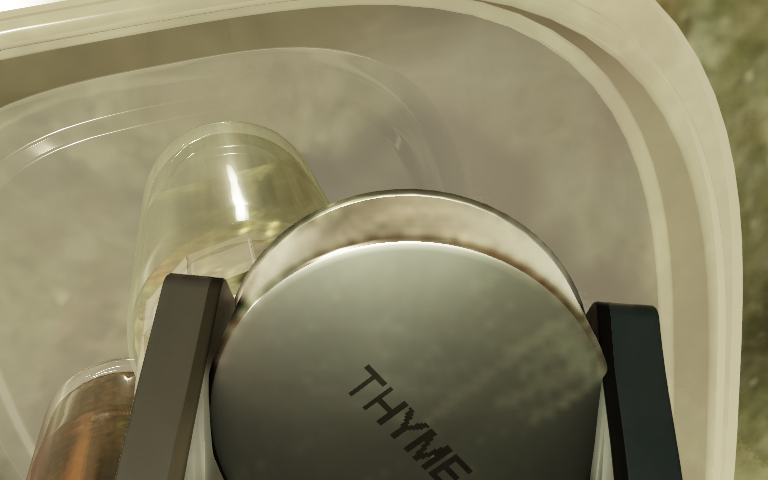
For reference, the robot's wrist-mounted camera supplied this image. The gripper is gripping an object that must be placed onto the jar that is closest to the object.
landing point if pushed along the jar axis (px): (369, 290)
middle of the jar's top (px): (266, 375)
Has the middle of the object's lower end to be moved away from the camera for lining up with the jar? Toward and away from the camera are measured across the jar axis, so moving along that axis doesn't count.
yes
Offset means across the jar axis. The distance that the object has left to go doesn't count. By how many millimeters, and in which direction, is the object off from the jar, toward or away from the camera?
7.7 mm toward the camera
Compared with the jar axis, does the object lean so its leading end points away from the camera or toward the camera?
away
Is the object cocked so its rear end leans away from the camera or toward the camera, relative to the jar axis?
toward
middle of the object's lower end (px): (406, 360)
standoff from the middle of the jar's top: 20.7 mm
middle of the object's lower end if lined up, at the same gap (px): (283, 460)
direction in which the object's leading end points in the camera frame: [0.02, -0.35, 0.94]
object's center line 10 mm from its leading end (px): (407, 405)
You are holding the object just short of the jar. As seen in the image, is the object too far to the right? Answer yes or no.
Yes
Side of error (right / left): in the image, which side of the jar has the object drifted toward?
Right
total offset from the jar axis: 19.9 mm
